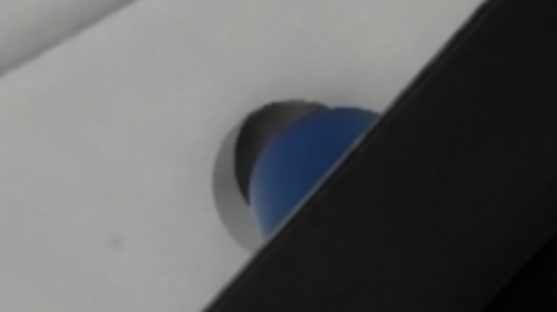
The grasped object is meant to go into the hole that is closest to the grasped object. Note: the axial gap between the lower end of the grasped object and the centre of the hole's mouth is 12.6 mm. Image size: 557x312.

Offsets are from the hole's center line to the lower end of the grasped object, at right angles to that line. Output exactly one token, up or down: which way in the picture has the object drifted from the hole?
up
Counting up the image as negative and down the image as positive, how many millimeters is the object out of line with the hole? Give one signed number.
-3 mm
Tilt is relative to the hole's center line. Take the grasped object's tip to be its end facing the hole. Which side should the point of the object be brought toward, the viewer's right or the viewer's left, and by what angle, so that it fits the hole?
The viewer's right, 16.7°
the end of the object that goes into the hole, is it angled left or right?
left
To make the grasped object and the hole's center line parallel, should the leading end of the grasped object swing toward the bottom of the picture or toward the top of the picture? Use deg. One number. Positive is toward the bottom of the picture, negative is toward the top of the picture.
19.8
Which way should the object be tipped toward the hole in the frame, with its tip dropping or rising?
dropping
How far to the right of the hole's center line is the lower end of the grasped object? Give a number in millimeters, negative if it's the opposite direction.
5
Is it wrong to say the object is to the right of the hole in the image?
No
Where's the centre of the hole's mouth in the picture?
(297,185)
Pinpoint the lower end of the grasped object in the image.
(334,181)
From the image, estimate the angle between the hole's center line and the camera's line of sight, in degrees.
12.0
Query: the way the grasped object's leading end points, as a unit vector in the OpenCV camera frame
[-0.19, -0.51, 0.84]
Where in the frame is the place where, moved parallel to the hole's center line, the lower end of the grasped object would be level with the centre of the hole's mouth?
(346,159)
